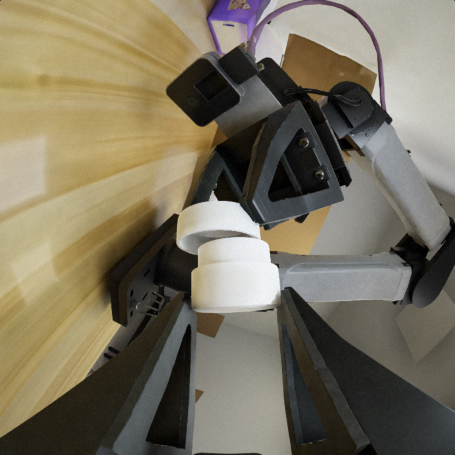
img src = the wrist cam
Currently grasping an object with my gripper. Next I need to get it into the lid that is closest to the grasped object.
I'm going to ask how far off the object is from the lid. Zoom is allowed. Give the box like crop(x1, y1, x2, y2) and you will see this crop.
crop(170, 140, 360, 330)
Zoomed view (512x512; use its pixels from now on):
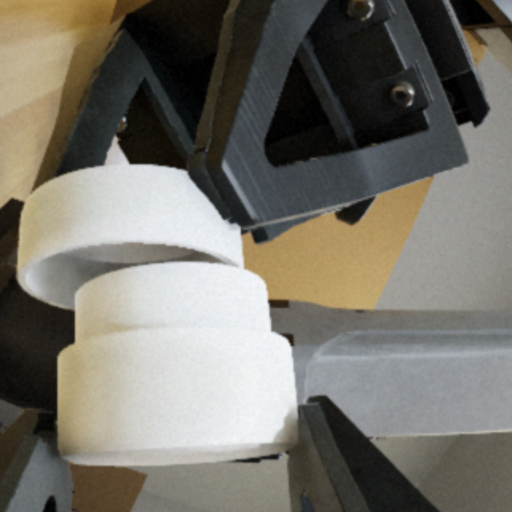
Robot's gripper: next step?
Shift the object 0.60 cm left and 0.25 cm toward the camera. Then push it straight in.
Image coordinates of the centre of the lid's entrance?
(130, 284)
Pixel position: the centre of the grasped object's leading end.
(170, 297)
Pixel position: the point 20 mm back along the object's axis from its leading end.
(178, 430)
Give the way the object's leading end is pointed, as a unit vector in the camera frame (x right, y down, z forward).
[-0.05, -0.91, 0.41]
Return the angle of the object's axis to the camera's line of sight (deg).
72 deg
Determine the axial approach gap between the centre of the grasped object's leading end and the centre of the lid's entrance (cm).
0.15 cm
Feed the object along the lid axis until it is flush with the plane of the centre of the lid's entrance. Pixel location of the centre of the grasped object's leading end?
(170, 288)
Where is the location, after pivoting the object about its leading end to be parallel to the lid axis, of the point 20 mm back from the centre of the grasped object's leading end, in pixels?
(175, 430)
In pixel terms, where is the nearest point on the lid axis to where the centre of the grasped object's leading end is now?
(130, 293)
